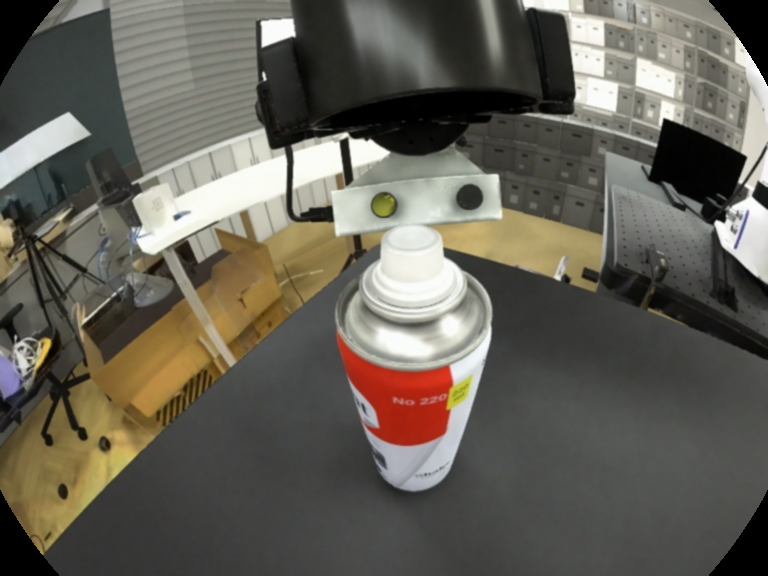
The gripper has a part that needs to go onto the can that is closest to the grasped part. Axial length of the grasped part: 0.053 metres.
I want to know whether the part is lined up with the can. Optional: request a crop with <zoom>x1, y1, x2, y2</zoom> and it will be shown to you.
<zoom>290, 0, 740, 450</zoom>
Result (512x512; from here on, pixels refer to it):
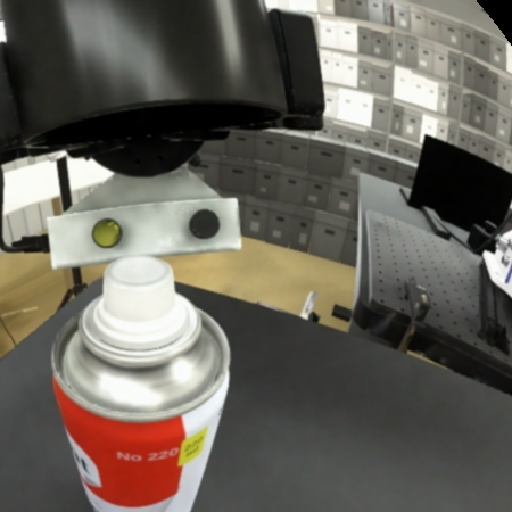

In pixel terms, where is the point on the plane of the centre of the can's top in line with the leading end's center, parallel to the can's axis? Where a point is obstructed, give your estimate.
(157, 267)

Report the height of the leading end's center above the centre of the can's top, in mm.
33.1 mm

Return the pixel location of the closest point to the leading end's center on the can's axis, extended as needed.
(131, 126)

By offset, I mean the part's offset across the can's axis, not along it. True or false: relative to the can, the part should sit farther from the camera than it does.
False

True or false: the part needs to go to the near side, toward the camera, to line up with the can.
True

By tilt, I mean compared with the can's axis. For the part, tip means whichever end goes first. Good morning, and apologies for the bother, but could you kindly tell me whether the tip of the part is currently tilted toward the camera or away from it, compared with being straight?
Toward

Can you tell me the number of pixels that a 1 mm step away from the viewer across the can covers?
2.0

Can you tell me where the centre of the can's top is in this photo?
(138, 269)

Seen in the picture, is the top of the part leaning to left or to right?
left

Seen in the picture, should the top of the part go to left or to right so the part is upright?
right

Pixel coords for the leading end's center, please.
(154, 125)
